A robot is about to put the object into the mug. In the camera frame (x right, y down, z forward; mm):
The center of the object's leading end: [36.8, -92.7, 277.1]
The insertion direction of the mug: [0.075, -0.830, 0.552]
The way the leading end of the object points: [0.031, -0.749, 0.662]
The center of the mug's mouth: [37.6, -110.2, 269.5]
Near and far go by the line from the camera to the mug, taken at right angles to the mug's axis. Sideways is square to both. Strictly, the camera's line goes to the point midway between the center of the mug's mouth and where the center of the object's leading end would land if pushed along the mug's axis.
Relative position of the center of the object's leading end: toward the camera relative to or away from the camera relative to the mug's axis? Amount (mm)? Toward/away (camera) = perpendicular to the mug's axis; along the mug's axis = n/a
away, 16 mm
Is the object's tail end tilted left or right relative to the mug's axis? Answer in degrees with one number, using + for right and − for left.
3
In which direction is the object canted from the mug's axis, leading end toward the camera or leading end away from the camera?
away
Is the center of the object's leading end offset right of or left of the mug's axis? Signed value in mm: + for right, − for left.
-2
